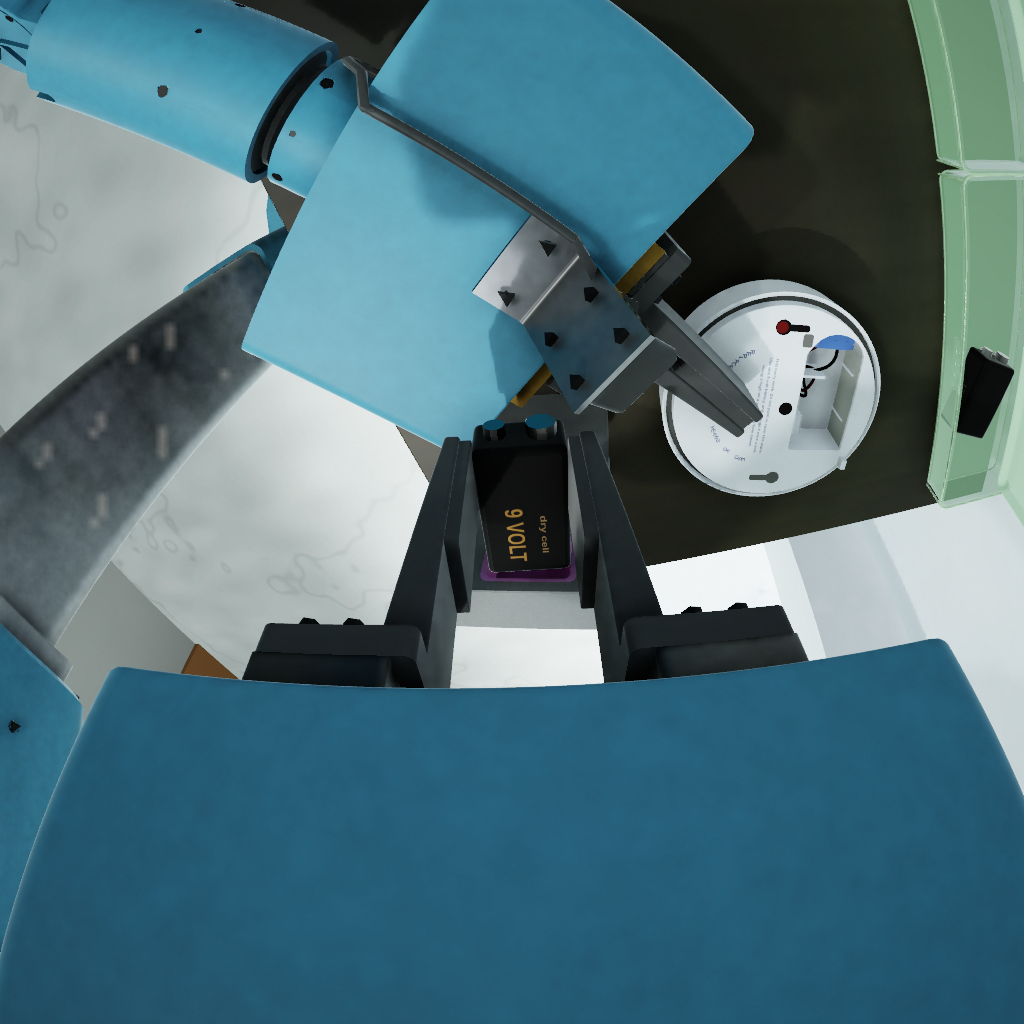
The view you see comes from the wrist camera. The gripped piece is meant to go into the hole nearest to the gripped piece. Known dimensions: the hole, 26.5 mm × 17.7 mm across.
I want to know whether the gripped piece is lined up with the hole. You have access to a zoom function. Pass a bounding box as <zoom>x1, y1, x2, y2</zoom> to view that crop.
<zoom>380, 380, 620, 620</zoom>
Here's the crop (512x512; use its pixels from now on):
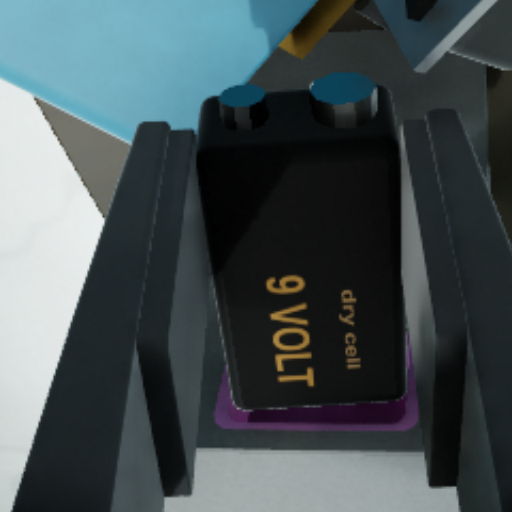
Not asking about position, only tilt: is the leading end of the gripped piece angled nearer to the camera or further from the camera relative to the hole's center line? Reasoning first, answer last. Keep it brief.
Leading end at [319, 372]
30 mm back along its center line: [303, 209]
If it were straight, that would be at [297, 216]
The difference has a component of 6.4 px further from the camera
At about 4.59 px/mm, that's 6.4 / 4.59 = 1.4 mm
Its tail end leans asin(1.4 / 30) = 3° that way, so its leading end points nearer to the camera
Answer: nearer
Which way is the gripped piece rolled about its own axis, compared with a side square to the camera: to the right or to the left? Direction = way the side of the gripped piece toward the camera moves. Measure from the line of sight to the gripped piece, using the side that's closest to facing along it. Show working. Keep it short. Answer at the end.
Across its leading end, its midline runs from [235, 377] to [403, 366]
Square to the camera, that would run from [235, 380] to [403, 364]
So it's rolled about 3° to the left
Answer: left
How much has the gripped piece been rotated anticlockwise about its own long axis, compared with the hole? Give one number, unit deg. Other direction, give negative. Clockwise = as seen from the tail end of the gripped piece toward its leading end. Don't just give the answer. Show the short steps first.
Across its leading end, its midline runs from [235, 377] to [403, 366]
Matched to the hole, that would run from [236, 370] to [404, 374]
So it's rolled about 7° anticlockwise
Answer: 7
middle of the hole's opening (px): [320, 379]
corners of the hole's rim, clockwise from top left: [242, 338], [410, 337], [404, 424], [225, 422]
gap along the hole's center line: 1.5 mm
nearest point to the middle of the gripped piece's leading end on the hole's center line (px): [319, 372]
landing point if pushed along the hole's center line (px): [320, 379]
